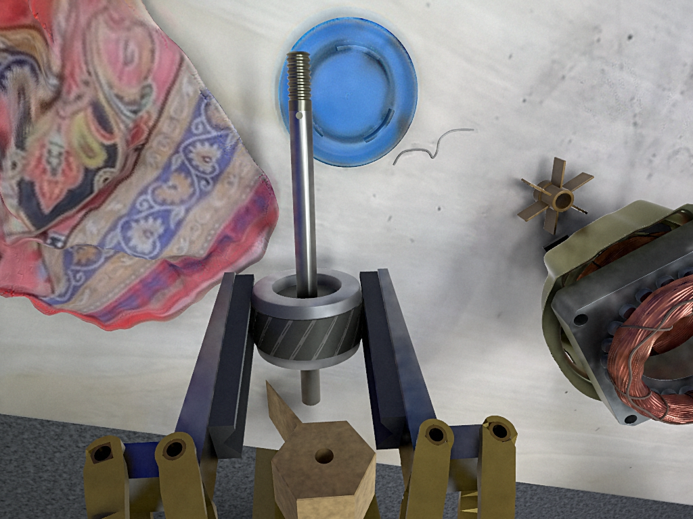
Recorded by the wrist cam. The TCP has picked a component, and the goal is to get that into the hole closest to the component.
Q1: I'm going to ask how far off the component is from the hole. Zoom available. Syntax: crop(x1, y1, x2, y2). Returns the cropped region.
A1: crop(230, 340, 390, 500)
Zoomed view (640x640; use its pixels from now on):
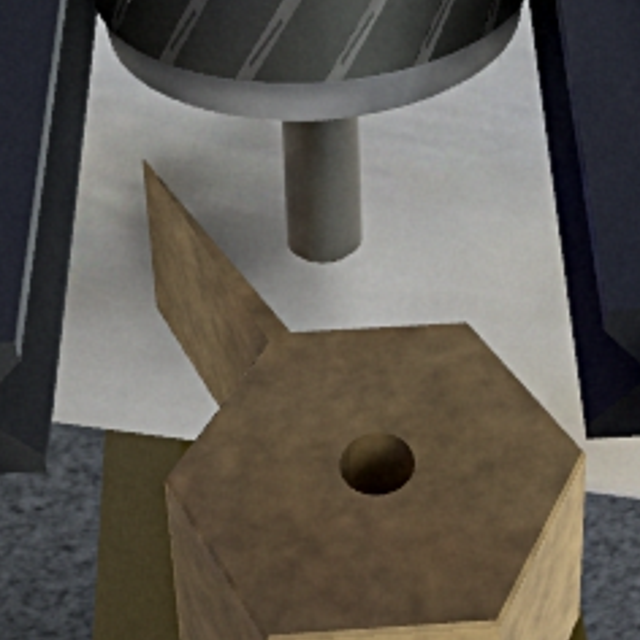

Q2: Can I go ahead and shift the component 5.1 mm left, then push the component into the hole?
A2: No. That move goes the wrong way. Swing the component's back end 8° toward the camera, pivoting on its leading end. Move the component 5.1 mm right. Then push it straight in.

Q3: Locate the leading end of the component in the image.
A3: [325, 243]

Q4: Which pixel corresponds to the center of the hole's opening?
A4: [377, 463]

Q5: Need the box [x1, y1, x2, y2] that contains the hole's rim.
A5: [339, 433, 414, 495]

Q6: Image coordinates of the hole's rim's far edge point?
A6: [375, 432]

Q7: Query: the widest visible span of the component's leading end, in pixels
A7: 76 px

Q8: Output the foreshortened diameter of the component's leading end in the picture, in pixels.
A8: 46 px

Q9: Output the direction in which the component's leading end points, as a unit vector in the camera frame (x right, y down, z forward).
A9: [0.01, 0.95, 0.30]

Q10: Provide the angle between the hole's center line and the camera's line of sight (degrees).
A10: 40°

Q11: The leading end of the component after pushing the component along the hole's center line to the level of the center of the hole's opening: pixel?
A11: [334, 468]

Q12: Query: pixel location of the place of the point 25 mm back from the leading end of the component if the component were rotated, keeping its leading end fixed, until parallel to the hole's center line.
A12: [318, 58]
